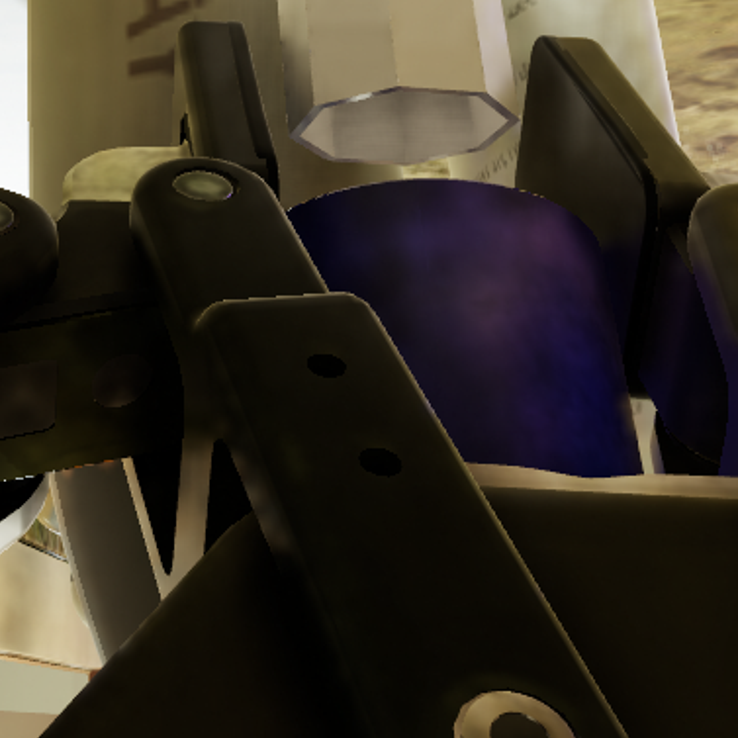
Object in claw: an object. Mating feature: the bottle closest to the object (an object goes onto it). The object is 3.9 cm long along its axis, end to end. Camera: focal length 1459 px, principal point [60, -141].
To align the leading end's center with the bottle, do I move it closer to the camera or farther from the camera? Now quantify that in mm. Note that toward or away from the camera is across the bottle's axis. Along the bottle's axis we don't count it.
0 mm
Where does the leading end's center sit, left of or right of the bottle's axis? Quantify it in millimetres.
0 mm
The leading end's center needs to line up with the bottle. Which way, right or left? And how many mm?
0 mm
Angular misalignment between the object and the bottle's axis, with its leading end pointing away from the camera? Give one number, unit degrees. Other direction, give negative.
12
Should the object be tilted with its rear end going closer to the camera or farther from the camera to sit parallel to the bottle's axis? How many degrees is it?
farther, 12 deg
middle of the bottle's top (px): [402, 128]
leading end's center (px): [416, 266]
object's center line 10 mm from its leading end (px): [427, 363]
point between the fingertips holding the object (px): [377, 101]
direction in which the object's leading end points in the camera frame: [0.06, -0.73, 0.68]
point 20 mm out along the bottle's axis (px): [425, 323]
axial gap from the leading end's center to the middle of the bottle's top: 14 mm
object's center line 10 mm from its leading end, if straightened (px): [428, 370]
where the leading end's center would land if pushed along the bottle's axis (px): [400, 130]
